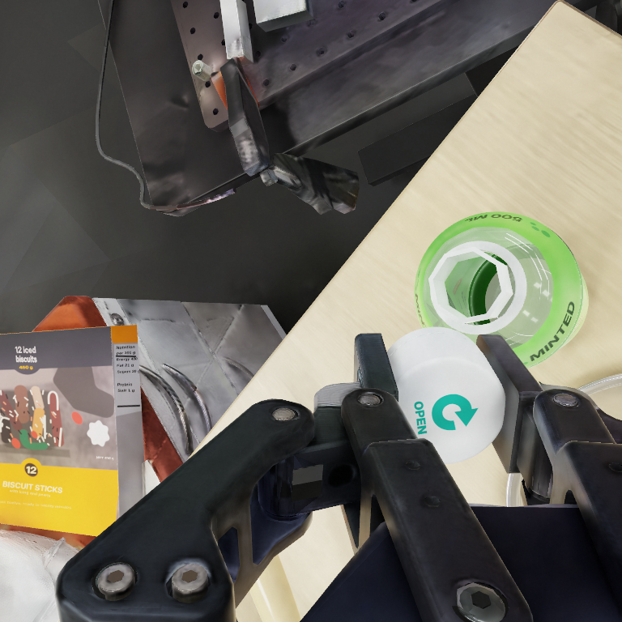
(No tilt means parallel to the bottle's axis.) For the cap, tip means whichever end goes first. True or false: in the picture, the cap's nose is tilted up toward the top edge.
True
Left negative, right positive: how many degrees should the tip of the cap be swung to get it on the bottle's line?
23.7°
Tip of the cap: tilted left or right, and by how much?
Left by 23.7°
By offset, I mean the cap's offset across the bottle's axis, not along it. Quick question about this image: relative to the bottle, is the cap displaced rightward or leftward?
It's displaced leftward.
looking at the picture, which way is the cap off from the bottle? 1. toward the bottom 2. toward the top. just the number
1
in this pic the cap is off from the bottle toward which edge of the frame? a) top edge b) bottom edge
b
